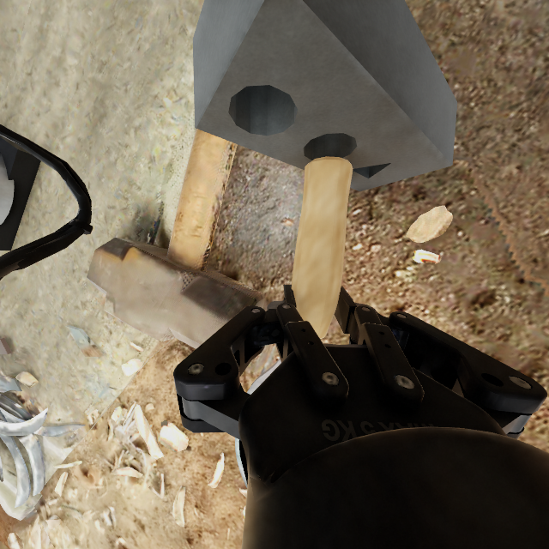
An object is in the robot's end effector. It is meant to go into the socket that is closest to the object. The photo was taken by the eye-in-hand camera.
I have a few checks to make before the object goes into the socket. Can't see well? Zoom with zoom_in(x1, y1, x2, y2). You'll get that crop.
zoom_in(170, 80, 460, 370)
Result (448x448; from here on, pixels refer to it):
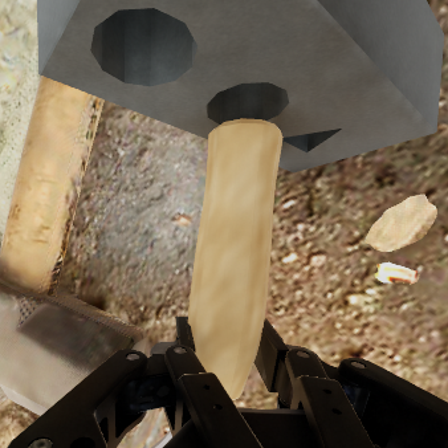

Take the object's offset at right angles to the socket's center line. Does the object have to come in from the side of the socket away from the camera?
Yes

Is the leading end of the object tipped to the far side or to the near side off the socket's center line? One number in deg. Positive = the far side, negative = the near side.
-5

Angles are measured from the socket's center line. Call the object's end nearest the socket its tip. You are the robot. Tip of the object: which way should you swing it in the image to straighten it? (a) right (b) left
b

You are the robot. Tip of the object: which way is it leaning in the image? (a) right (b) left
a
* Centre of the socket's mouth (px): [246, 107]
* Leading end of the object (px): [245, 131]
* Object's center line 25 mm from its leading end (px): [239, 189]
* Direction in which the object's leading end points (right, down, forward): [0.07, -0.98, -0.18]
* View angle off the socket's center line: 63 degrees
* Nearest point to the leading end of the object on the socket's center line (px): [245, 125]
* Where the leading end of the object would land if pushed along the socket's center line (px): [245, 113]
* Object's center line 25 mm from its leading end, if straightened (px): [243, 187]
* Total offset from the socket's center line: 5.0 mm
